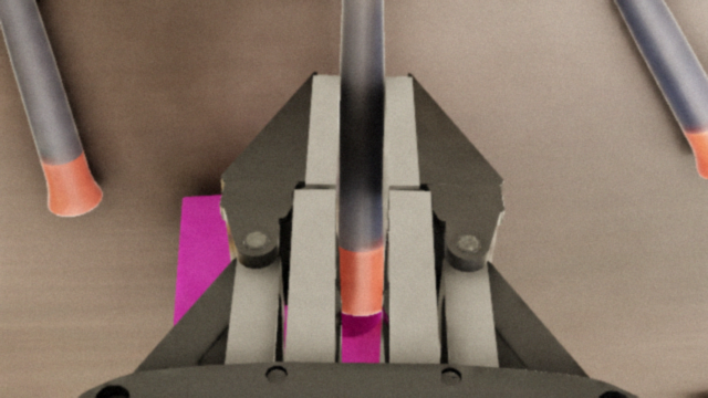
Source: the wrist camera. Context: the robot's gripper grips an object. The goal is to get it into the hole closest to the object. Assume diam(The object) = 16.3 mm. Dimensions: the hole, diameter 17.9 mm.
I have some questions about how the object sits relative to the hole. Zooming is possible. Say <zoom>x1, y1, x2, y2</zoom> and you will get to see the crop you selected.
<zoom>250, 80, 540, 370</zoom>
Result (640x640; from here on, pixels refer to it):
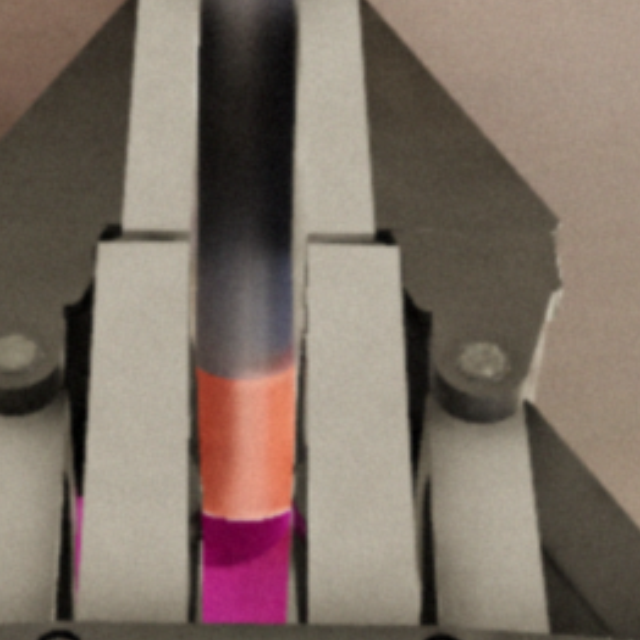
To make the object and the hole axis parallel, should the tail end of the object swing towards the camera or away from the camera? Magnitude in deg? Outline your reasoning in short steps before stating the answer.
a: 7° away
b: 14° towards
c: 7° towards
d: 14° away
If it were straight, the object would be seen about 44° from end-on
It's seen about 58° from end-on
Its tail end leans 58 - 44 = 14° away from the camera, so its leading end points towards the camera
Final answer: b
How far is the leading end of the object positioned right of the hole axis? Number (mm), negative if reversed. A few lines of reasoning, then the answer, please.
Leading end at (242, 484), hole at (214, 510)
Gap along the axis ≈ 3.9 mm
Pushed straight in, it lands at (242, 507)
Its miss has a component of 27.9 px right
Scale that way ≈ 8.46 px/mm
Offset = 27.9 / 8.46 = 3.3 mm
Final answer: 3.3
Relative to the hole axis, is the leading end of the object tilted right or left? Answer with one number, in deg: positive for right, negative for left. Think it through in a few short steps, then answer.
Leading end at (242, 484)
50 mm back along its center line: (246, 82)
If it were straight, that would be at (251, 134)
The difference has a component of 5.4 px left
At about 9.72 px/mm, that's 5.4 / 9.72 = 0.6 mm
Its tail end leans asin(0.6 / 50) = 1° that way, so its leading end points right
Final answer: 1
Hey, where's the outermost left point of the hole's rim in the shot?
(137, 508)
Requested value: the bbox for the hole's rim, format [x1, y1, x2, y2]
[137, 456, 290, 567]
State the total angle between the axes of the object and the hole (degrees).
13
